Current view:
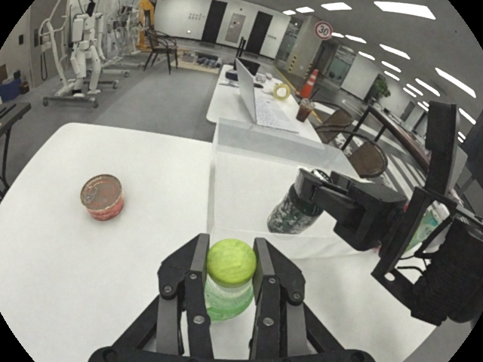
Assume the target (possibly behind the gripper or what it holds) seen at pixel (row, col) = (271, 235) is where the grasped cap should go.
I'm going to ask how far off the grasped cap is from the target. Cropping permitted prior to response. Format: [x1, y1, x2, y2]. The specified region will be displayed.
[180, 230, 280, 330]
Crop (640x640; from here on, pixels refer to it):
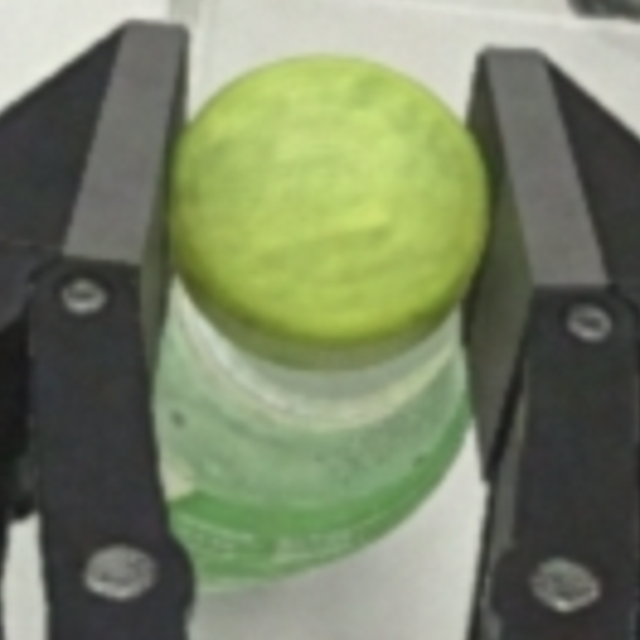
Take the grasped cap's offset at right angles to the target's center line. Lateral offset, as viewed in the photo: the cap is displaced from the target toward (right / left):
Left
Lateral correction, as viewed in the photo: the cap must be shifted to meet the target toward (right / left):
Right
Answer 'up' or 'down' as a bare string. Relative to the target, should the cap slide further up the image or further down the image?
down
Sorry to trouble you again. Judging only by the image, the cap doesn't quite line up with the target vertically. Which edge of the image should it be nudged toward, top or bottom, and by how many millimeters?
Bottom, 2 mm
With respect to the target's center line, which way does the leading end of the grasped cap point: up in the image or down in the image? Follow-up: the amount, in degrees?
1 degree down
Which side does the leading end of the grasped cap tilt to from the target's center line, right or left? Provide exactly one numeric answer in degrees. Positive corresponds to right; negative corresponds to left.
10
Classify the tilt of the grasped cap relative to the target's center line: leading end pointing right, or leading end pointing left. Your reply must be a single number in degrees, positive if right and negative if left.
10
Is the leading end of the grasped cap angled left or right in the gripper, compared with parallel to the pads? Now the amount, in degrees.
1 degree right
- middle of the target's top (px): (352, 263)
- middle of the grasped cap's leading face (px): (323, 228)
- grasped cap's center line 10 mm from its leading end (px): (329, 193)
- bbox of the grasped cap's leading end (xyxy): [167, 94, 476, 373]
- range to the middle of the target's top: 12.8 cm
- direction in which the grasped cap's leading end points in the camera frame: [-0.10, 0.71, 0.70]
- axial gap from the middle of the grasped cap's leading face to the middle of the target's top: 3 mm
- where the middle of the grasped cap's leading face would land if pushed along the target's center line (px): (315, 238)
